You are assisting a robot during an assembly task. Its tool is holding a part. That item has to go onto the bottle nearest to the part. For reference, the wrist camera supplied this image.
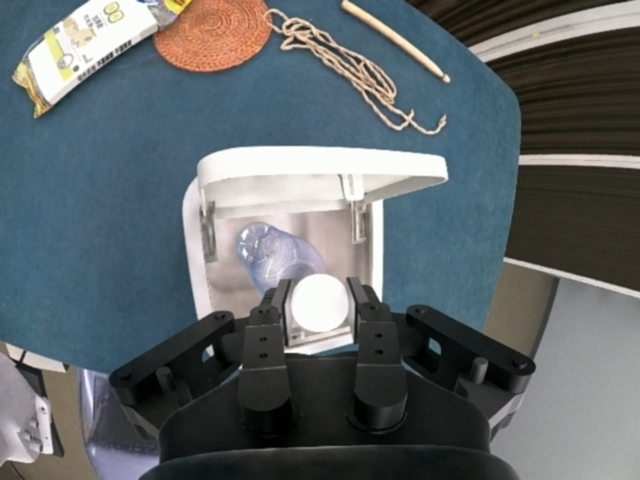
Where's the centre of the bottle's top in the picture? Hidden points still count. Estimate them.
[298, 281]
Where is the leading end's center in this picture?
[319, 299]
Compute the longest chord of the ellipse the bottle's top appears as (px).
45
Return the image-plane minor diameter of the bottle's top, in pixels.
41
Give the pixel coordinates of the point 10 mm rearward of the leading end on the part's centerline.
[320, 307]
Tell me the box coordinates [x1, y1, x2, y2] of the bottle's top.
[276, 258, 319, 302]
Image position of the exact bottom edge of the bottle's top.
[299, 302]
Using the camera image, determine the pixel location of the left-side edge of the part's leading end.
[291, 299]
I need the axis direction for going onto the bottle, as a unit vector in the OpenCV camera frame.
[-0.39, -0.15, 0.91]
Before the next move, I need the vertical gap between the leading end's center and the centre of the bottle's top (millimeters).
35
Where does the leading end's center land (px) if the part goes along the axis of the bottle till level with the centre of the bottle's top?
[299, 281]
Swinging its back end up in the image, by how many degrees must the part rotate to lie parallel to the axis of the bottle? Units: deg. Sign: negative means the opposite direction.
2.4
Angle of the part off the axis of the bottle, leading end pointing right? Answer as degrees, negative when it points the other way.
22.2
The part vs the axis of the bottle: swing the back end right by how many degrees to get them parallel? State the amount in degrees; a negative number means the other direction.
22.2
